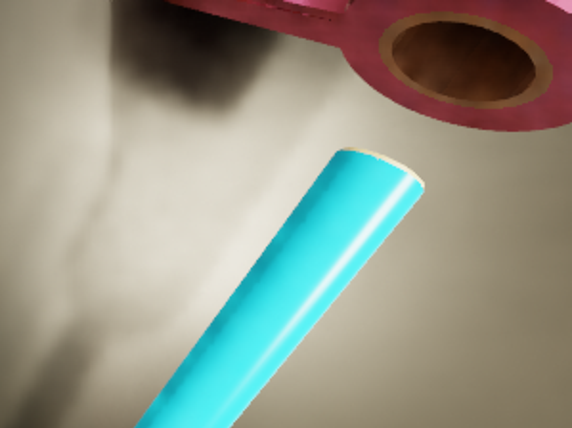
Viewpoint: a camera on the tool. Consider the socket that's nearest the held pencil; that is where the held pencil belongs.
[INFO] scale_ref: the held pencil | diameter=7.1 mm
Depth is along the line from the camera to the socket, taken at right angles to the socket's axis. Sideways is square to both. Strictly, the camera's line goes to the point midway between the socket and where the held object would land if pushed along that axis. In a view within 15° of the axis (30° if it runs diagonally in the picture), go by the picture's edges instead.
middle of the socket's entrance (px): [458, 64]
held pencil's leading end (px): [381, 168]
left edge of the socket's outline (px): [393, 41]
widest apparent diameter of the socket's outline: 147 px
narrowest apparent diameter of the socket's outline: 76 px
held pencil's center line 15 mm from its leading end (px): [251, 334]
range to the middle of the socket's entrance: 6.4 cm
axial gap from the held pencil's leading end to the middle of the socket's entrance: 8.6 mm
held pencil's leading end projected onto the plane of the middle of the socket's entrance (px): [468, 51]
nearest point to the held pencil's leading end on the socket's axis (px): [375, 175]

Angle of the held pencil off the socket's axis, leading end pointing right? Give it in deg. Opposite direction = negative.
1

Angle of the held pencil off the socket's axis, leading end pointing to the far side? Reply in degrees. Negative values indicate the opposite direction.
-4

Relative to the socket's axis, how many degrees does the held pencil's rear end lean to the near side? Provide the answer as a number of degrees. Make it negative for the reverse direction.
-4

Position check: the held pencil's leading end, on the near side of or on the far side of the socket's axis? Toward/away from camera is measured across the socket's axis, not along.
near side

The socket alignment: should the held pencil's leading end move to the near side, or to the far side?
far side
